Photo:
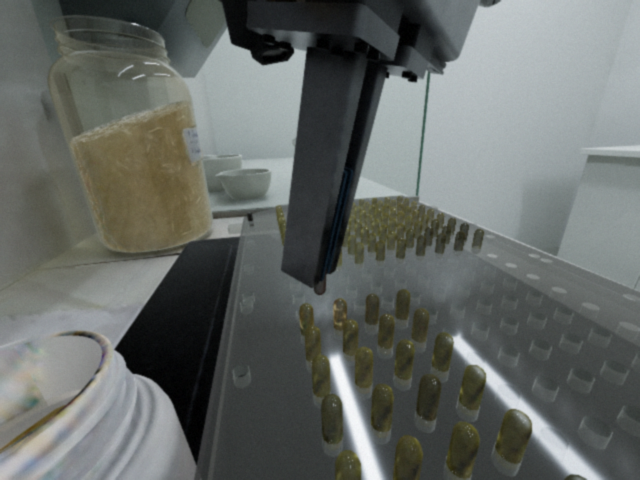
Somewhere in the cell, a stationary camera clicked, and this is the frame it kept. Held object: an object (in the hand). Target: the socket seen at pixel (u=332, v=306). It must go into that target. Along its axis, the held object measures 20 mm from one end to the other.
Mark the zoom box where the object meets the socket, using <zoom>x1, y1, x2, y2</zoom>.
<zoom>270, 250, 370, 350</zoom>
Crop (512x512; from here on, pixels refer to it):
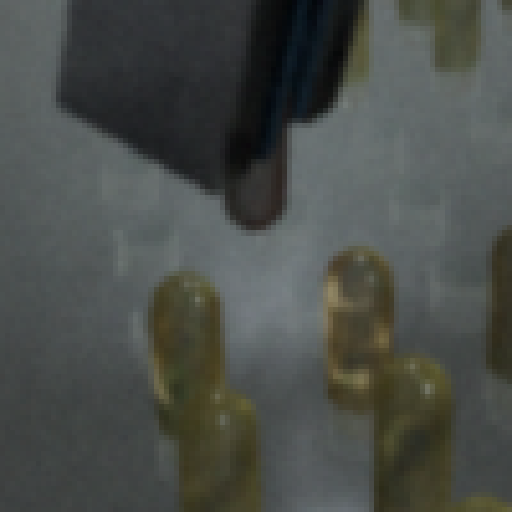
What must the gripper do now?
Tilt the object's back end 3 degrees to the left, pivoting on its lower end. Shift the object 6.2 mm to the right and 0.6 mm nearer to the camera. Then guide it straight in.
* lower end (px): (254, 225)
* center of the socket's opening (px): (318, 291)
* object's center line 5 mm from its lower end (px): (255, 182)
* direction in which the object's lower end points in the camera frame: [-0.03, 0.92, 0.39]
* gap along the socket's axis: 7.5 mm
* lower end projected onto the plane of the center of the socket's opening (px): (256, 289)
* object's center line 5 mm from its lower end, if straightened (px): (252, 181)
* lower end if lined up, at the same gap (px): (316, 227)
